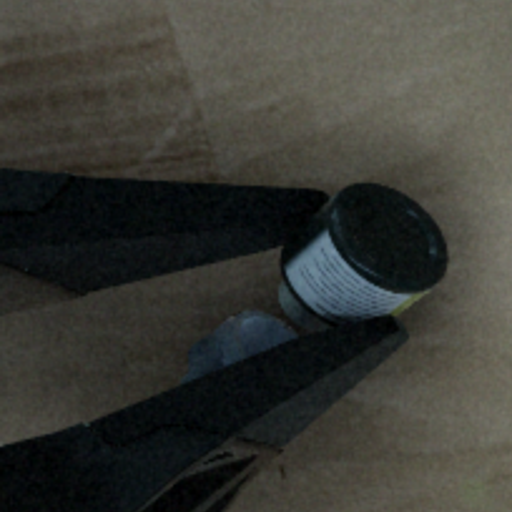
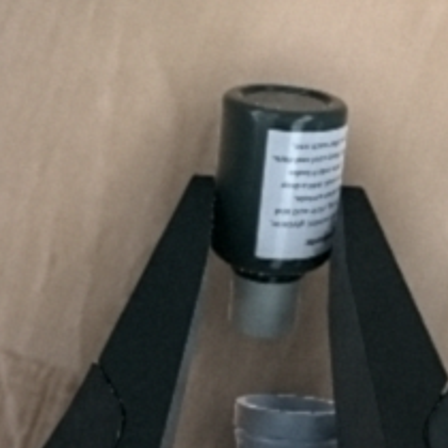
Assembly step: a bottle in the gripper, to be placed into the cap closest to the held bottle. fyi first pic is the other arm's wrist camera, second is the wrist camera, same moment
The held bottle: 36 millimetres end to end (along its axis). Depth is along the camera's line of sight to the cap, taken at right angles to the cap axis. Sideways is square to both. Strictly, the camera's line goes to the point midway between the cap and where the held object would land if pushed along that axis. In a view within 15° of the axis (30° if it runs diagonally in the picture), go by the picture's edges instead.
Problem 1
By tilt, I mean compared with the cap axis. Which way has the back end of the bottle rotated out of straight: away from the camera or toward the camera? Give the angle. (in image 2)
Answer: Toward the camera, 22°
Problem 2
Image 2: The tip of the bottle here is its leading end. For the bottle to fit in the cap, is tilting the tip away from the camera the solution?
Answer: No
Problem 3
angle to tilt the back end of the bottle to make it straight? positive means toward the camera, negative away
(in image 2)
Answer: -22°
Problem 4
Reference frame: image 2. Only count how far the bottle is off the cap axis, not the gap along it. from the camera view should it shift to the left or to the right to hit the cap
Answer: to the right
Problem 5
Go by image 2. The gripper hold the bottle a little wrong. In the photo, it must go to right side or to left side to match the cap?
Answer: Right side
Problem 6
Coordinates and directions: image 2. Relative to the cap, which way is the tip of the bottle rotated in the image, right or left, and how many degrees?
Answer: Left, 2 degrees
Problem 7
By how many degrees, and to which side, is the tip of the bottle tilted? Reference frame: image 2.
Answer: 2° to the left
